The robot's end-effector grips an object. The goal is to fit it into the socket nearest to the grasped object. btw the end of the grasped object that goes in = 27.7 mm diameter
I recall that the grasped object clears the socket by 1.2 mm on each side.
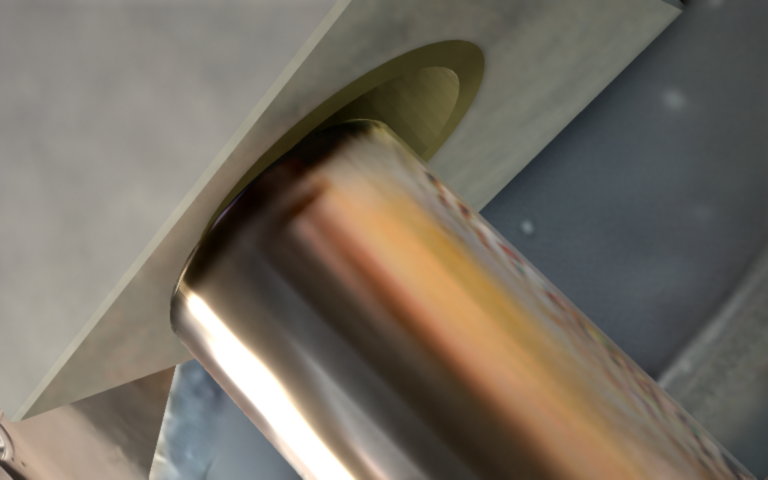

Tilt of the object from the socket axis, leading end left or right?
Left

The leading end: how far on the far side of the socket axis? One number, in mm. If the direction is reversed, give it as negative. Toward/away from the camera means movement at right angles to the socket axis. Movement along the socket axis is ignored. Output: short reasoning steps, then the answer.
Leading end at [280, 227], socket at [345, 174]
Gap along the axis ≈ 2.6 mm
Pushed straight in, it lands at [264, 206]
Its miss has a component of 25.0 px towards the camera
Scale that way ≈ 3.4 px/mm
Offset = 25.0 / 3.4 = 7.4 mm
=> -7.4

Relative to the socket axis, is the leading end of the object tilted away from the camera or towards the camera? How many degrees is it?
0 degrees

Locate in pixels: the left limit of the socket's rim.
[229, 266]
